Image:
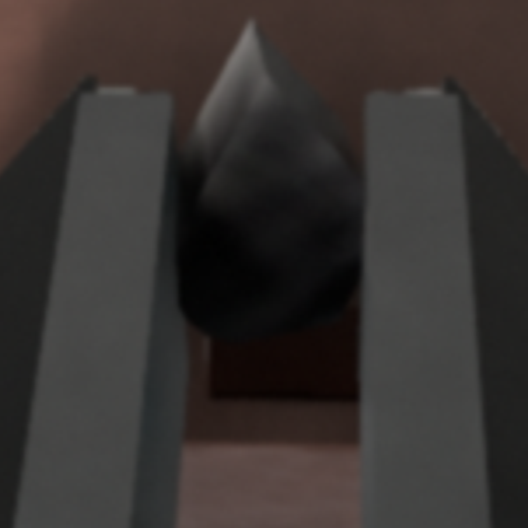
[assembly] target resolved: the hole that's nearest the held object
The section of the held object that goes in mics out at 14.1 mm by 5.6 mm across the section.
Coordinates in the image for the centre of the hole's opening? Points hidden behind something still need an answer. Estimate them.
(312, 352)
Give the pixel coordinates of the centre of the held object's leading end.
(265, 310)
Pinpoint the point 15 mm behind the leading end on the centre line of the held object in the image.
(268, 160)
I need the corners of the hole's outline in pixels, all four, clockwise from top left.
(206, 303), (419, 307), (422, 402), (202, 399)
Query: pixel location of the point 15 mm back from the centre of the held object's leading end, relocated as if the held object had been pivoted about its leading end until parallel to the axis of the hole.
(266, 198)
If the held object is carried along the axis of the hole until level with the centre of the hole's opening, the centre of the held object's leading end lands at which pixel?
(265, 387)
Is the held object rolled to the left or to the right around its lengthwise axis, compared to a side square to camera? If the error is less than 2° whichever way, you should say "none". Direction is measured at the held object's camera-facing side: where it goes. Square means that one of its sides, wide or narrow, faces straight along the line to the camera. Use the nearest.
Right
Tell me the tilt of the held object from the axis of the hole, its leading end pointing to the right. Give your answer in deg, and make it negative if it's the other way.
0
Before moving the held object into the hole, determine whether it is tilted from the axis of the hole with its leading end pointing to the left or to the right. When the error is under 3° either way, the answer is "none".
none
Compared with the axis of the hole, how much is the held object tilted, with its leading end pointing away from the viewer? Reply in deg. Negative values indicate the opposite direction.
-12
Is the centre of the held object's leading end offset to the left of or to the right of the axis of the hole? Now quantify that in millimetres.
3.6 mm left
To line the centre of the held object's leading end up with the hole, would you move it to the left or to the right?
Right
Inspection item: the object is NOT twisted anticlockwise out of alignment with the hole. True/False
False
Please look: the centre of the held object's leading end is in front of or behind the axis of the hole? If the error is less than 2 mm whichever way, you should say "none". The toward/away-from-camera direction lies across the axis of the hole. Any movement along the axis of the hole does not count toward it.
In front
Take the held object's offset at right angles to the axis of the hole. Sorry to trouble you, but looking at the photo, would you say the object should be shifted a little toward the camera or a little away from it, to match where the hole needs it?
away
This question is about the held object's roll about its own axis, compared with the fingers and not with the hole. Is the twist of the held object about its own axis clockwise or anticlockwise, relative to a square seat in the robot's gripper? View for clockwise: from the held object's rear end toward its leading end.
Anticlockwise
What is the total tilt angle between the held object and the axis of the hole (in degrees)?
12
